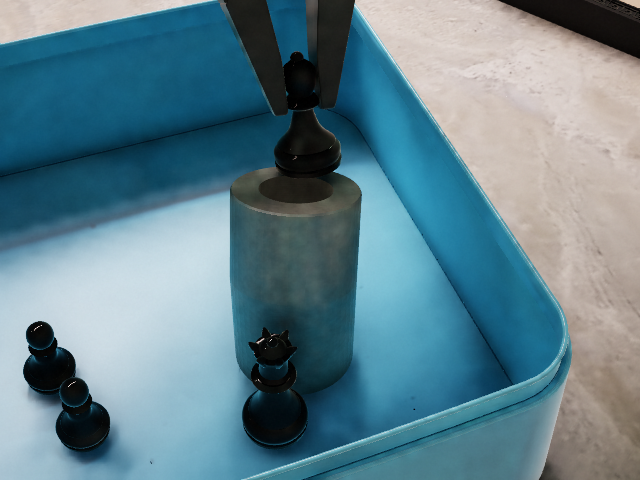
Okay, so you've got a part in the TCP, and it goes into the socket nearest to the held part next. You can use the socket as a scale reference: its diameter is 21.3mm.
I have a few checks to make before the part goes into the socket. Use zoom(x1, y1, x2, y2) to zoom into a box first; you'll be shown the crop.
zoom(210, 10, 450, 250)
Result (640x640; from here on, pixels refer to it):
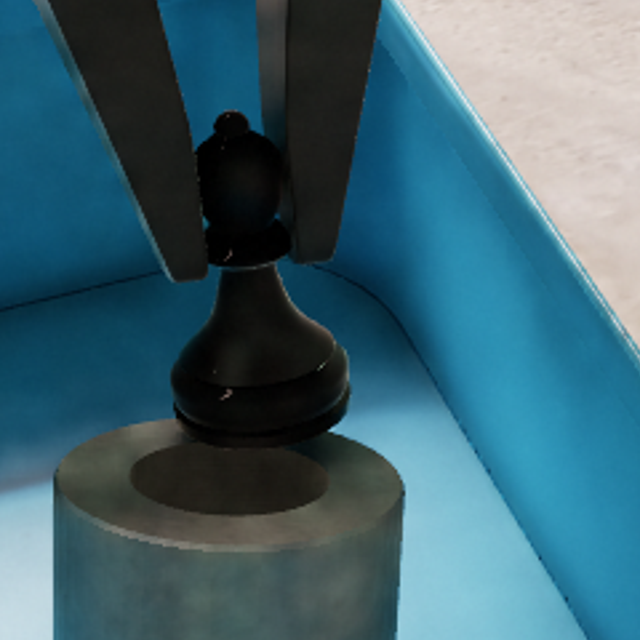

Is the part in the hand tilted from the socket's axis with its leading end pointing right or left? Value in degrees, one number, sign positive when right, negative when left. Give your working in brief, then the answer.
Leading end at (263, 411)
30 mm back along its center line: (234, 156)
If it were straight, that would be at (273, 145)
The difference has a component of 37.9 px left
At about 9.49 px/mm, that's 37.9 / 9.49 = 4.0 mm
Its back end leans asin(4.0 / 30) = 8° that way, so its leading end points right
Answer: 8

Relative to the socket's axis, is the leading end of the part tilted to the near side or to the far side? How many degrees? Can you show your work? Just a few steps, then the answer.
If it were straight, the part would be seen about 70° from end-on
It's seen about 64° from end-on
Its back end leans 70 - 64 = 6° to the near side, so its leading end points to the far side
Answer: Far side, 6°

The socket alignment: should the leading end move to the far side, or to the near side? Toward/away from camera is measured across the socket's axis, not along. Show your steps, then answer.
Leading end at (263, 411), socket at (229, 477)
Gap along the axis ≈ 2.3 mm
Pushed straight in, it lands at (262, 431)
Its miss has a component of 47.5 px to the far side
Scale that way ≈ 3.37 px/mm
Offset = 47.5 / 3.37 = 14.1 mm
Answer: Near side

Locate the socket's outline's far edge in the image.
(231, 441)

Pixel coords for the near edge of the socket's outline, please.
(227, 516)

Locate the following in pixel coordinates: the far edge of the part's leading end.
(263, 373)

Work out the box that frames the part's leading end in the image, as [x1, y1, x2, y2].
[175, 372, 351, 453]

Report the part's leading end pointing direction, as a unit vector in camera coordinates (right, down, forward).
[0.10, 0.86, 0.50]
